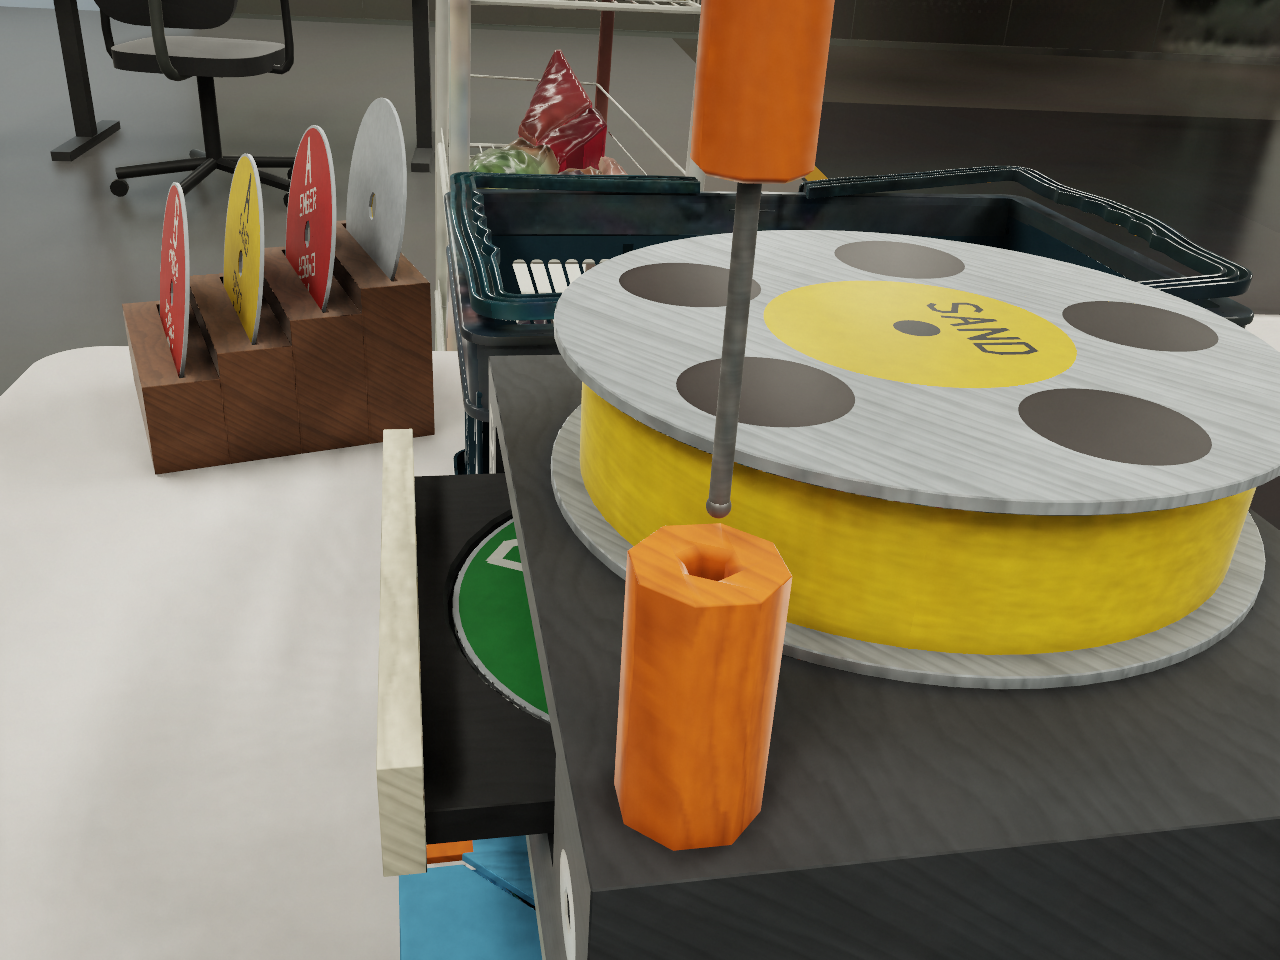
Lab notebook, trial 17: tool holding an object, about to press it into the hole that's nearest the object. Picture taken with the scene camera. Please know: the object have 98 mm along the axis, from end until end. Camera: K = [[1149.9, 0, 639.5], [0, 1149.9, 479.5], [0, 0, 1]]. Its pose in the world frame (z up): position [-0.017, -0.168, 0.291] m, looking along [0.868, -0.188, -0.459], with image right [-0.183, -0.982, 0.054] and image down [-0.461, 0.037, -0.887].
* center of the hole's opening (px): [709, 561]
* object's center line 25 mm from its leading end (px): [733, 349]
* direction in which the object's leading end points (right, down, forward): [-0.05, 0.89, 0.46]
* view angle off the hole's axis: 58.9°
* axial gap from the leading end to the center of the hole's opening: 0.7 cm
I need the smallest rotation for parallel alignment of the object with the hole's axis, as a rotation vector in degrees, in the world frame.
[0, 0, 0]
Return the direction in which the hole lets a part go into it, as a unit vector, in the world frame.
[0.00, 0.00, -1.00]
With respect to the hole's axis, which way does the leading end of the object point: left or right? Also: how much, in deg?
0.1° right
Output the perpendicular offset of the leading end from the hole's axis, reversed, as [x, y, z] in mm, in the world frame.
[-1.2, 0.9, 0.0]
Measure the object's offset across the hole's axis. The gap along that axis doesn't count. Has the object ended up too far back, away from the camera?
Yes
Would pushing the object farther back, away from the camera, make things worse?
Yes
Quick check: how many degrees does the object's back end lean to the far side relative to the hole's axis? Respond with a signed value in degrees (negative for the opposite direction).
0.2
